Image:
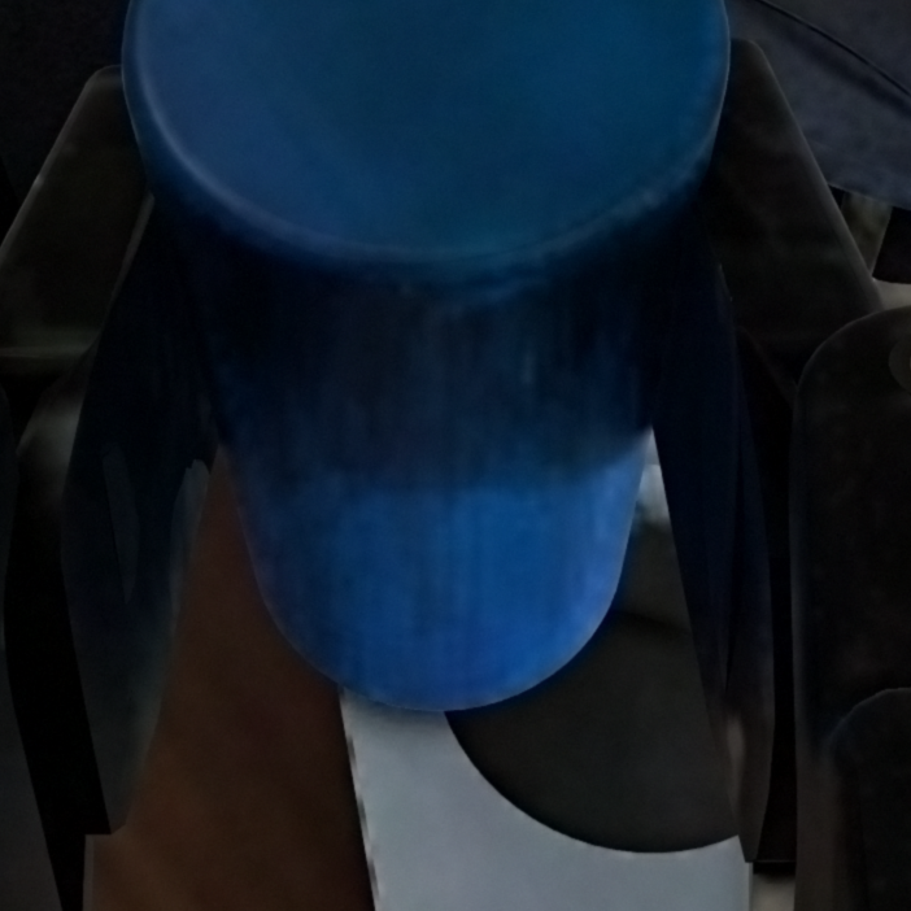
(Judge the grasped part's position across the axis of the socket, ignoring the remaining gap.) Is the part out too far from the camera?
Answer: Yes

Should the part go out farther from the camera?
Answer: No

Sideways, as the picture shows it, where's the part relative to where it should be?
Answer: Too far left
